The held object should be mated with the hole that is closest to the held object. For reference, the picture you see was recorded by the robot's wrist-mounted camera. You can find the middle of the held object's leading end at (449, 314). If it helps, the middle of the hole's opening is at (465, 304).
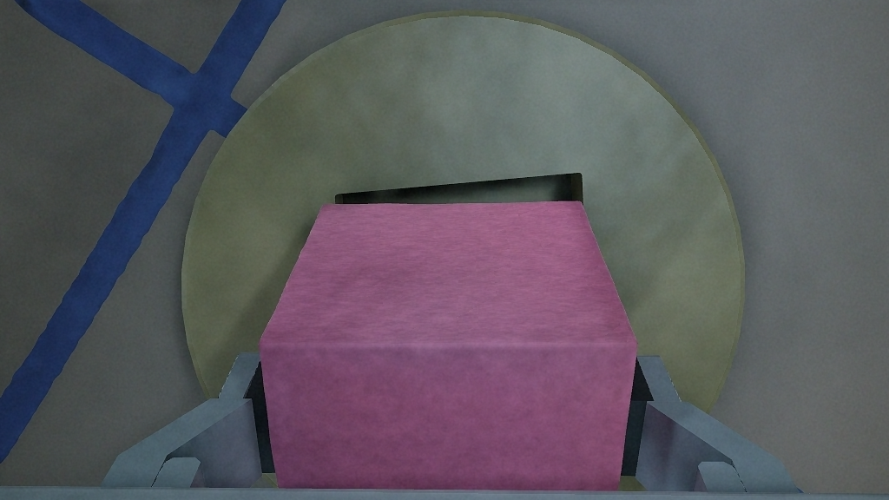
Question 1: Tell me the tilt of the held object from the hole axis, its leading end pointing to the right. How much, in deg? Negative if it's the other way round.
3

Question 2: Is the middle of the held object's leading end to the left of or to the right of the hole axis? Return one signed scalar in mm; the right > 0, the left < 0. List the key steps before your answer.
Leading end at (449, 314), hole at (465, 304)
Gap along the axis ≈ 9.7 mm
Pushed straight in, it lands at (448, 303)
Its miss has a component of 16.5 px to the left
Scale that way ≈ 3.96 px/mm
Offset = 16.5 / 3.96 = 4.2 mm
So: -4.2

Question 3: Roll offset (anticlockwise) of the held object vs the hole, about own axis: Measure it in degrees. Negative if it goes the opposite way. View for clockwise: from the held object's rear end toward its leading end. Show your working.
Across its leading end, its midline runs from (327, 314) to (572, 314)
Matched to the hole, that would run from (328, 321) to (572, 306)
So it's rolled about 4° clockwise
So: -4

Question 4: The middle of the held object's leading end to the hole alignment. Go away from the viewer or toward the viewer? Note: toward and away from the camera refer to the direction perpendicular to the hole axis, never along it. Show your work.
Leading end at (449, 314), hole at (465, 304)
Gap along the axis ≈ 9.7 mm
Pushed straight in, it lands at (448, 303)
Its miss has a component of 3.0 px toward the viewer
Scale that way ≈ 3.83 px/mm
Offset = 3.0 / 3.83 = 0.8 mm
So: away

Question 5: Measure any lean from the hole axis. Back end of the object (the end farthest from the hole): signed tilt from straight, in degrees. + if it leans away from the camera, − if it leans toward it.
14°

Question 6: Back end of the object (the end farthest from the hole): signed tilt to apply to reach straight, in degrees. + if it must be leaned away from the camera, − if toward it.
-14°
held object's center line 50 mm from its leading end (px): (449, 458)
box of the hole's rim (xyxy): [330, 172, 591, 428]
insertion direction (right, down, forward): [-0.02, -0.19, 0.98]
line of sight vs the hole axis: 16°
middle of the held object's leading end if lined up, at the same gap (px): (467, 315)
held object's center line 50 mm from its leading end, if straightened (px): (457, 395)
